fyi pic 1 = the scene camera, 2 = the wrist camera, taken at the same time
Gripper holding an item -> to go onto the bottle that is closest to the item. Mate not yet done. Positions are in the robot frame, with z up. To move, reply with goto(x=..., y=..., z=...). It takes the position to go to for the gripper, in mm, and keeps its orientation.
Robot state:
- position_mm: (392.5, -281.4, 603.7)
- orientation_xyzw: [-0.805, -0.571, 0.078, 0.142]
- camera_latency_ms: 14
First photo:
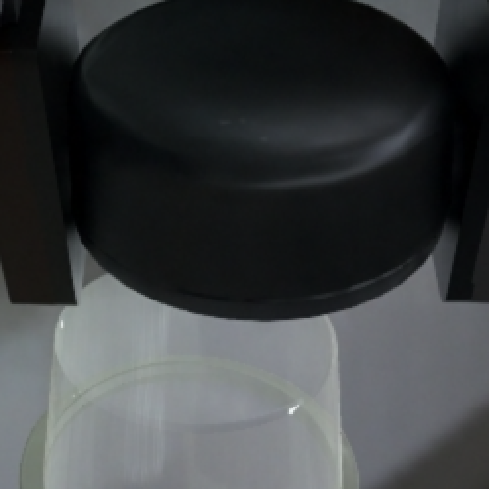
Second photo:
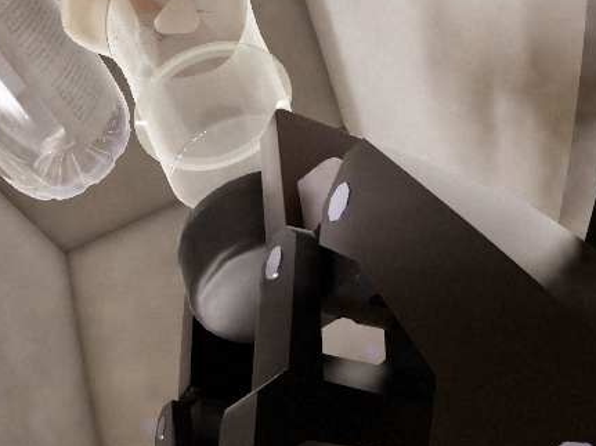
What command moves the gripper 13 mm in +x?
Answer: goto(x=405.5, y=-281.4, z=603.7)
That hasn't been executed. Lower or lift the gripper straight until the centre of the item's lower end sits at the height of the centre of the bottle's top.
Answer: goto(x=392.5, y=-281.4, z=589.6)
